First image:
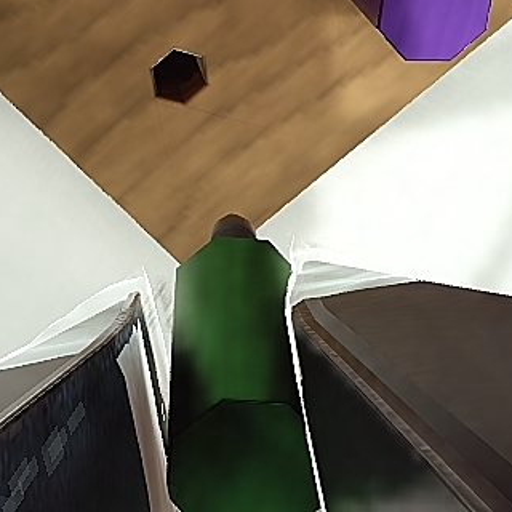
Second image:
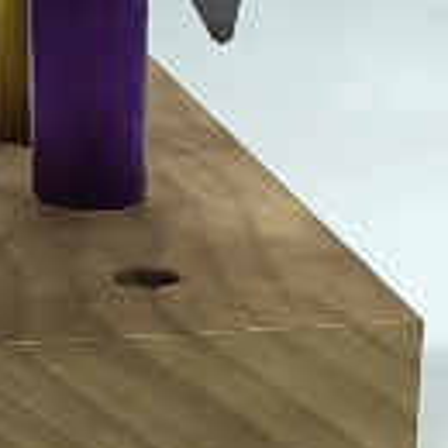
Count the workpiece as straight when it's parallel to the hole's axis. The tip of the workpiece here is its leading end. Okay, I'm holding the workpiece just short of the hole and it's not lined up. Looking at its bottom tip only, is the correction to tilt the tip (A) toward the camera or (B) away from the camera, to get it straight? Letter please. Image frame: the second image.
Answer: A

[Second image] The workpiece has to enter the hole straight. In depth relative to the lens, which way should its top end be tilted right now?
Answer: Away from the lens

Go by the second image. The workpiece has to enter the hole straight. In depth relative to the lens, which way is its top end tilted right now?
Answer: Toward the lens

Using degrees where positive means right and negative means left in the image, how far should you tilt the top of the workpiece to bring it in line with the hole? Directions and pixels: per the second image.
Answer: 9°

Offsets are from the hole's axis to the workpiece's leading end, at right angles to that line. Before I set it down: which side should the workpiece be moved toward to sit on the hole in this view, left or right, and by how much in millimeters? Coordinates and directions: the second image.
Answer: Left, 7.0 millimeters

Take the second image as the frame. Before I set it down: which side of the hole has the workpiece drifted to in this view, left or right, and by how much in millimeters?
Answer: Right, 7.0 millimeters
